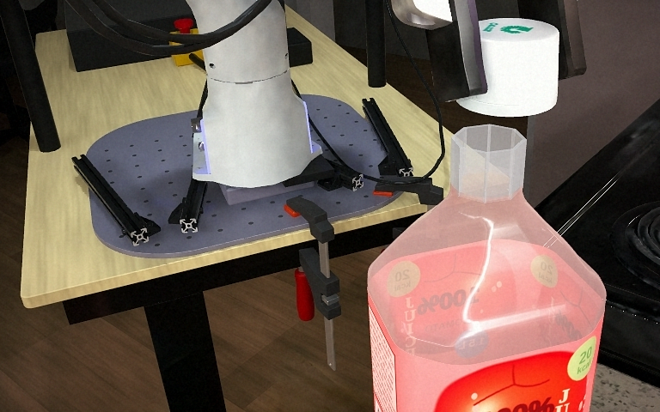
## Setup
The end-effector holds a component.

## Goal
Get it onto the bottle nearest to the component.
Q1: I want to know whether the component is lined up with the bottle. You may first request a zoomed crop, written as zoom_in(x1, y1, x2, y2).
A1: zoom_in(410, 20, 660, 270)
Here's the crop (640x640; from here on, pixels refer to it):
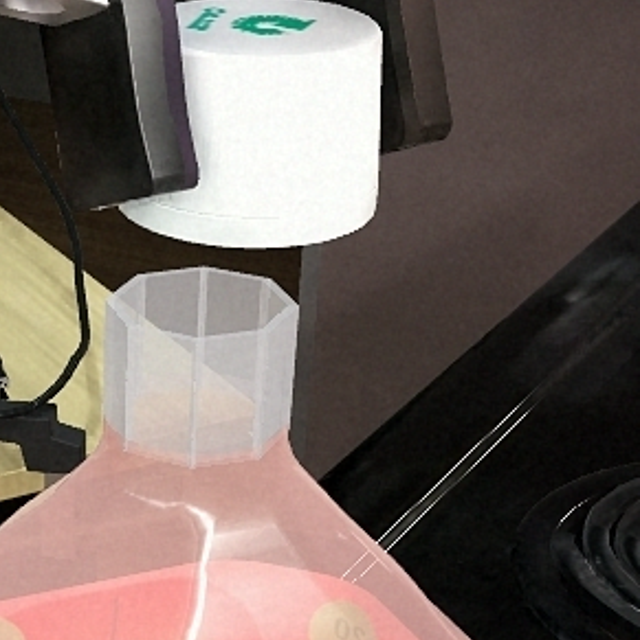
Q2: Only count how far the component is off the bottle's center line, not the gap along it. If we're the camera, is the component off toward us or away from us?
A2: toward us
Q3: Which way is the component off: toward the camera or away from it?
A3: Toward the camera, 18.6 mm.
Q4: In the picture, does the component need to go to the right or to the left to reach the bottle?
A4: It needs to go to the left.
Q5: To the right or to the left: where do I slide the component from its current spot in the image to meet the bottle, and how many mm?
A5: To the left, 5.0 mm
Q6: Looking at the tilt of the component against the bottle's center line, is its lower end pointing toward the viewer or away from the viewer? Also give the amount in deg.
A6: 0°
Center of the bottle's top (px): [200, 302]
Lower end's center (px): [243, 202]
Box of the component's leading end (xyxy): [116, 160, 375, 249]
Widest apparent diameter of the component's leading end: 259 px
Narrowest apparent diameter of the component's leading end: 89 px
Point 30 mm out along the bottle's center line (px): [210, 101]
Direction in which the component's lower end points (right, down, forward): [0.04, 0.87, 0.49]
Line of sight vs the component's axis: 70°
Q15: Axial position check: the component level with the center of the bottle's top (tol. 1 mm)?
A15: No
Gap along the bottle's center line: 22.5 mm
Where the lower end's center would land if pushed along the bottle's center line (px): [234, 358]
